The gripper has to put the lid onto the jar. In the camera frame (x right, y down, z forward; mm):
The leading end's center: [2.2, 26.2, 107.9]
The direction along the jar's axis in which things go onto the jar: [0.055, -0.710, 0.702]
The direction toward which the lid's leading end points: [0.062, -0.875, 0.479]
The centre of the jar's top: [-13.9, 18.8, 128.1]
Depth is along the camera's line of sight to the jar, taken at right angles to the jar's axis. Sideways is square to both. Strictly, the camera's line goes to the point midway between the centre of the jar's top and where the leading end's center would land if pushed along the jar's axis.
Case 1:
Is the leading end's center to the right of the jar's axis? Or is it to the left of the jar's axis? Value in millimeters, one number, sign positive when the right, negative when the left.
16
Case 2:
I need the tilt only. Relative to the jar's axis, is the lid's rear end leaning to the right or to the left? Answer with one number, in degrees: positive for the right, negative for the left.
0.9
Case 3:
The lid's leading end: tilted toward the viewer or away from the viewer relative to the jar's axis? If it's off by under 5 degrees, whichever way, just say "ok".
toward
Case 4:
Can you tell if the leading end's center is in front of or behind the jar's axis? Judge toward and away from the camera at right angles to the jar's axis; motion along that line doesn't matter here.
in front
